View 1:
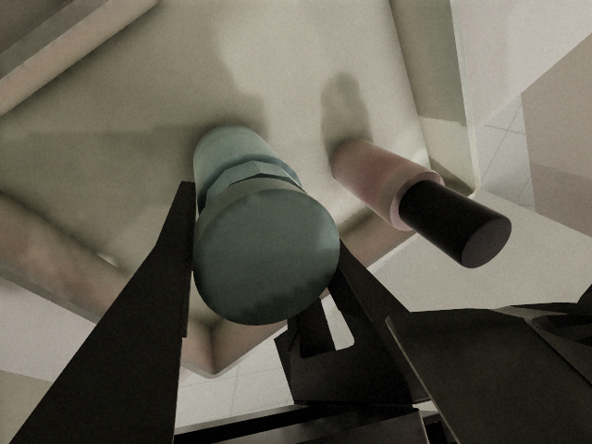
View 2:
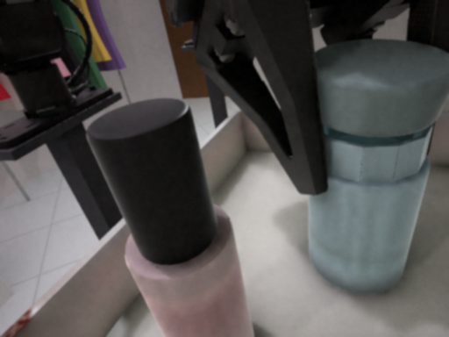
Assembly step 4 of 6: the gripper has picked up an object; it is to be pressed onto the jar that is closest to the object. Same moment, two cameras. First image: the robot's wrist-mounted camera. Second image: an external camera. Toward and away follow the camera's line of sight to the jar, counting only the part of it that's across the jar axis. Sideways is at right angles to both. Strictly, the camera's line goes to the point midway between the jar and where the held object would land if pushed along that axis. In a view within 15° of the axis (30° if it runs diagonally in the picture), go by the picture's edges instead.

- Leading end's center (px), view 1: (260, 240)
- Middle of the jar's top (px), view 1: (262, 224)
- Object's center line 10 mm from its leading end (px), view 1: (268, 254)
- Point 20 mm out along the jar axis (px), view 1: (280, 260)
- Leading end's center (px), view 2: (366, 105)
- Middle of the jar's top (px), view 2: (368, 122)
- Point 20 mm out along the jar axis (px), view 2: (375, 61)
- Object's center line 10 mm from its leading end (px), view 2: (372, 76)
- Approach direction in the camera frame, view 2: [0.16, 0.84, 0.52]
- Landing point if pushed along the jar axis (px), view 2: (364, 118)
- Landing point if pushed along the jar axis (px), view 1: (256, 233)

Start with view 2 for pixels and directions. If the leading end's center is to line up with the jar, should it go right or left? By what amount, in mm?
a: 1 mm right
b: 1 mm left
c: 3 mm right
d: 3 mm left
a

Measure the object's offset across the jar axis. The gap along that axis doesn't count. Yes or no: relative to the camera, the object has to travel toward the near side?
Yes

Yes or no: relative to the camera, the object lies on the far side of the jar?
Yes

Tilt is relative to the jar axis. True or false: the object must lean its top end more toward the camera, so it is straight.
False

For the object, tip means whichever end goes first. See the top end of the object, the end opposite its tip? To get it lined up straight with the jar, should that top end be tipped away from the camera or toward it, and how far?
Away from the camera, 5.8 degrees.

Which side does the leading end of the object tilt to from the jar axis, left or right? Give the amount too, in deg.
5.8 degrees left

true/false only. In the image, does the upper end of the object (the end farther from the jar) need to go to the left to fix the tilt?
true

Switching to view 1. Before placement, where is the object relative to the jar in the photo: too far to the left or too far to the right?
It's too far to the left.
